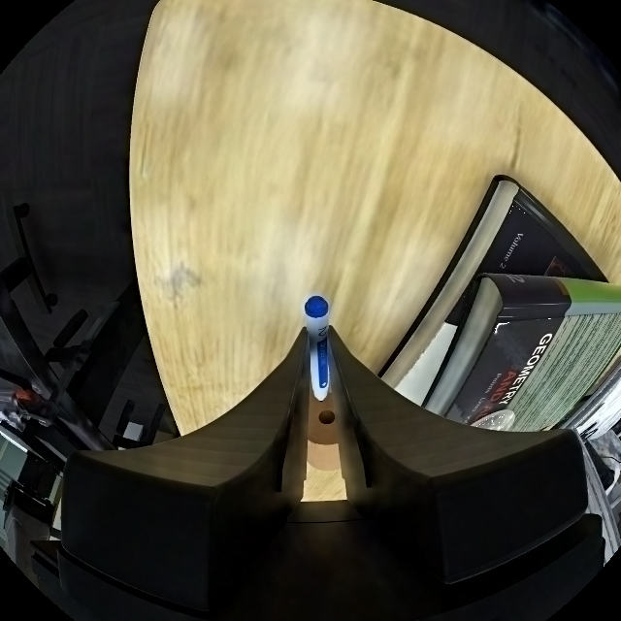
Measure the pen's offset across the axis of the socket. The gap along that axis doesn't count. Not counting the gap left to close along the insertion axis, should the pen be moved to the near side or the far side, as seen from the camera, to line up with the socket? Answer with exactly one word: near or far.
near
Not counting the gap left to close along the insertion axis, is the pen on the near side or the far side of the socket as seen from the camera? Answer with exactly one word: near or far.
far
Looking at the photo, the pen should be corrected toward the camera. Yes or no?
Yes
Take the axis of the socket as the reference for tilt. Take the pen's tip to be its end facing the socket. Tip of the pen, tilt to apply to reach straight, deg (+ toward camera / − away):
10°
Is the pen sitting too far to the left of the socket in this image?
Yes
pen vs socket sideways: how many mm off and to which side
3.3 mm, left
